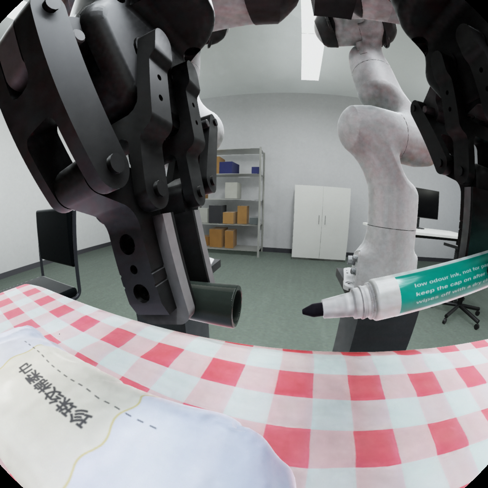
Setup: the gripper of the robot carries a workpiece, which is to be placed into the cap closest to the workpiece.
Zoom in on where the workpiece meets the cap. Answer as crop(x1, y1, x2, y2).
crop(170, 200, 370, 400)
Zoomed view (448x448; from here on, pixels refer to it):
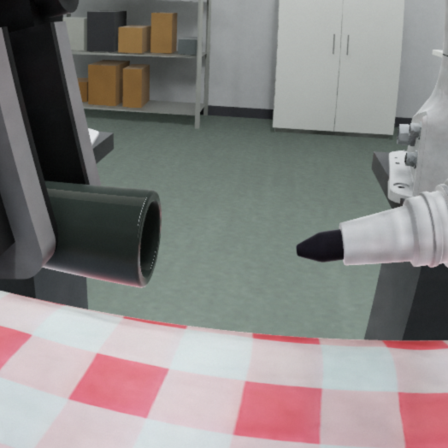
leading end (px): [296, 250]
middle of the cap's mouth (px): [150, 239]
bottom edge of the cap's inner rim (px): [145, 277]
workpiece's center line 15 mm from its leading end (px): [386, 237]
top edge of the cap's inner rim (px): [155, 201]
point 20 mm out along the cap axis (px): [272, 252]
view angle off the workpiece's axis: 89 degrees
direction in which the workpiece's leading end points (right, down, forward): [-0.96, 0.15, 0.23]
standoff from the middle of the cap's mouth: 2.4 cm
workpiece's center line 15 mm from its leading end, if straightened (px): [385, 255]
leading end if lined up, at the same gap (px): [296, 254]
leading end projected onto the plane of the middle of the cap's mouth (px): [153, 236]
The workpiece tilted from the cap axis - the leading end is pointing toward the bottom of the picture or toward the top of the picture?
down
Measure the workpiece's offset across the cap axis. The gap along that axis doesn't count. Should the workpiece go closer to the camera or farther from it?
Closer
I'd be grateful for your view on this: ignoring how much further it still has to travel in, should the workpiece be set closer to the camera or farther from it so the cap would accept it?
closer
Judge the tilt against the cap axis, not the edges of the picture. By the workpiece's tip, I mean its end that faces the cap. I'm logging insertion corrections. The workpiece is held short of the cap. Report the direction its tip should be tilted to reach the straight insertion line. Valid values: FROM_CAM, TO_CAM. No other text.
TO_CAM
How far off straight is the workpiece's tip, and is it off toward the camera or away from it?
5°, away from the camera
